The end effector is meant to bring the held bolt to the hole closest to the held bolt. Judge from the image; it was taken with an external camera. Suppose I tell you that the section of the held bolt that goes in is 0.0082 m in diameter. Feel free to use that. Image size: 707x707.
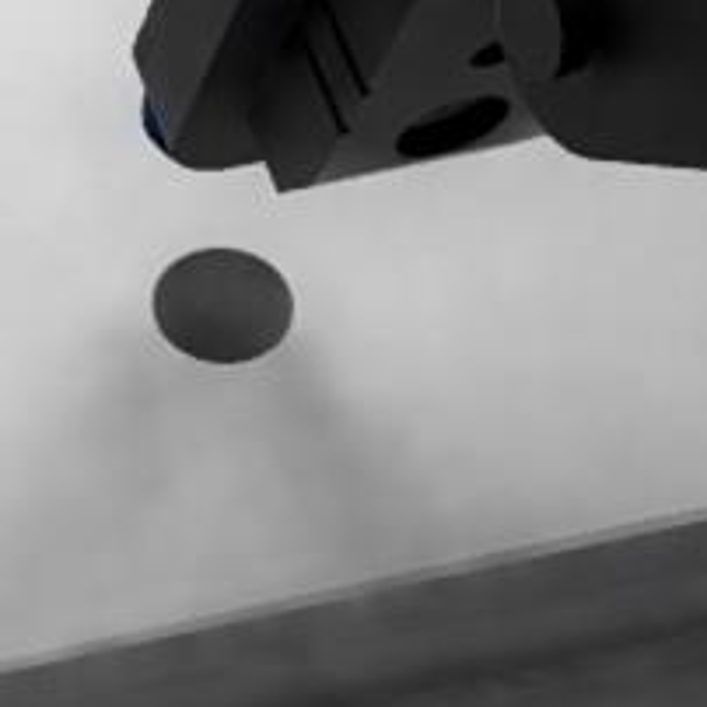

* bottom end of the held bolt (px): (203, 119)
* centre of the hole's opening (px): (222, 304)
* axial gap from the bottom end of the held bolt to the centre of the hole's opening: 11.1 mm
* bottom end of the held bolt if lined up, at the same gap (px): (225, 203)
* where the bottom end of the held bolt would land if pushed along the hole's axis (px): (201, 220)
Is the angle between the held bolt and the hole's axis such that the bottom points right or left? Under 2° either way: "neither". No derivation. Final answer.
left
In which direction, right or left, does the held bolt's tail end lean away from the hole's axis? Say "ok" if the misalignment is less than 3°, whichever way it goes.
right
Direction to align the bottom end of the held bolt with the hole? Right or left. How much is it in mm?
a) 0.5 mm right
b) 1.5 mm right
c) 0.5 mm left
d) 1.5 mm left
b
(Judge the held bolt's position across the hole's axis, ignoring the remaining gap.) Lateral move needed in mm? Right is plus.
1.5 mm
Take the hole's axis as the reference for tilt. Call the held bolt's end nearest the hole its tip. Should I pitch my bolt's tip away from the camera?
No.
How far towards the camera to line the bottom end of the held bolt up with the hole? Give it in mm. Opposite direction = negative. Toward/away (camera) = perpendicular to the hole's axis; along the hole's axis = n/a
6.8
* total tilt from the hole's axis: 13°
